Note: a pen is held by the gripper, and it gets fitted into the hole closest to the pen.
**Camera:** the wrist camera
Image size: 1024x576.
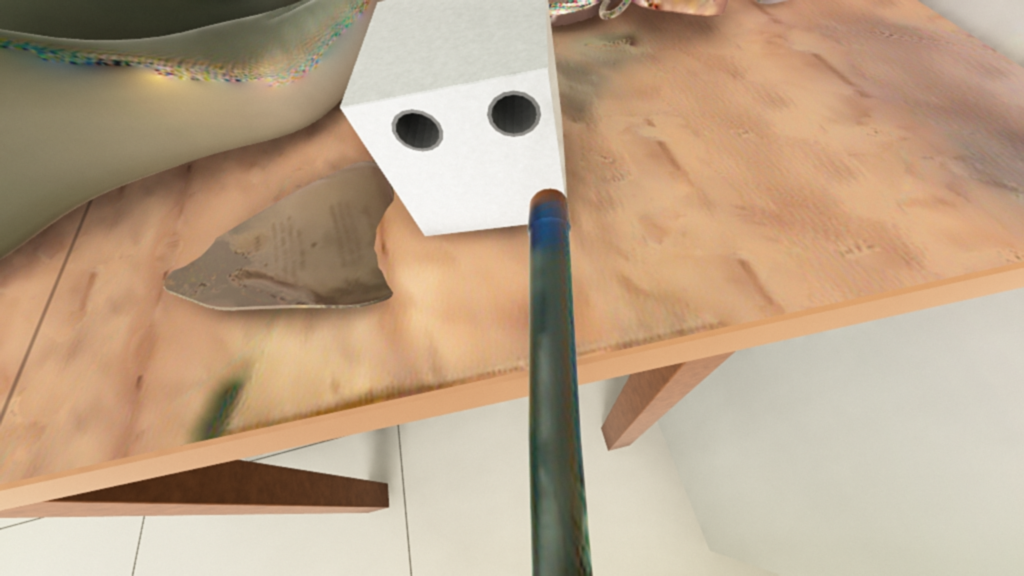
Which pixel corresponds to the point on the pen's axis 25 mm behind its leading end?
(551, 301)
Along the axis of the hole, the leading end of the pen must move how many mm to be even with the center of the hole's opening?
31.4 mm
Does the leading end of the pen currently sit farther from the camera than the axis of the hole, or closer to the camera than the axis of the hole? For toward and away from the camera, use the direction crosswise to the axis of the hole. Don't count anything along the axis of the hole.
closer
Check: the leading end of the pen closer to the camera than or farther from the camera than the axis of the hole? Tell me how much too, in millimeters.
3.1 mm closer
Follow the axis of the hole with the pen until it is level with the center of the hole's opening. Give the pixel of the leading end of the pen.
(545, 103)
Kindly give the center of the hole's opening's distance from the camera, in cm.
11.3 cm
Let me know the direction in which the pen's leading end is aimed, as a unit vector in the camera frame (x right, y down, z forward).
[0.02, -0.87, 0.49]
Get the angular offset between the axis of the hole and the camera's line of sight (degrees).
37
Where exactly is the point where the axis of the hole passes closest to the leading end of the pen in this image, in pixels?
(511, 207)
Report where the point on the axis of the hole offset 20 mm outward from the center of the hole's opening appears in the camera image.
(512, 170)
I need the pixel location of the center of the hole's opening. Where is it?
(514, 115)
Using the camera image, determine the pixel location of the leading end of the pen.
(548, 197)
